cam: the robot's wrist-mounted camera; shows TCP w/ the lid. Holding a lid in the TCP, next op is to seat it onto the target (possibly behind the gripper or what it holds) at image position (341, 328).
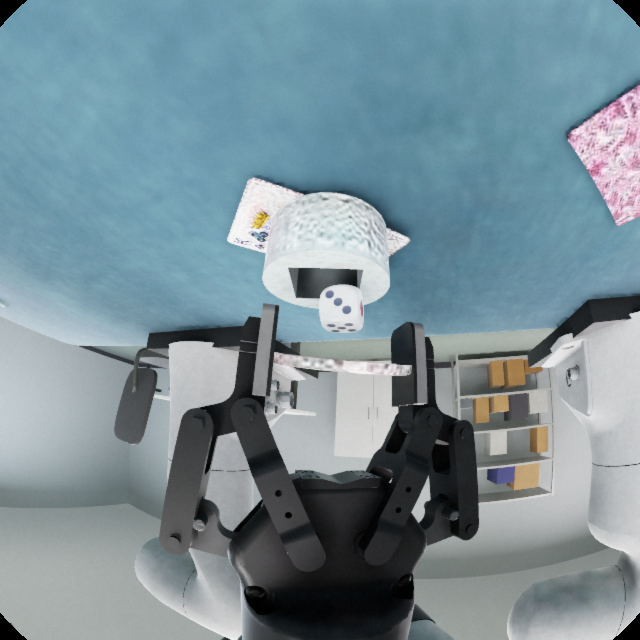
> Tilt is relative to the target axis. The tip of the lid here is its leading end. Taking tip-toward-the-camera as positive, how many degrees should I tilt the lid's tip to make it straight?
-13 degrees

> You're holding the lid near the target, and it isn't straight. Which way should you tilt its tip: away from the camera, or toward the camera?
away

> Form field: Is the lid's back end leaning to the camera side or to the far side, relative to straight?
The back end leans 13° to the far side.

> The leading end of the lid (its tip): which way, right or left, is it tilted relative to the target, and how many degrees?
Right, 4°

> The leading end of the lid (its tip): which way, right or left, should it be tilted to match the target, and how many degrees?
Left, 4°
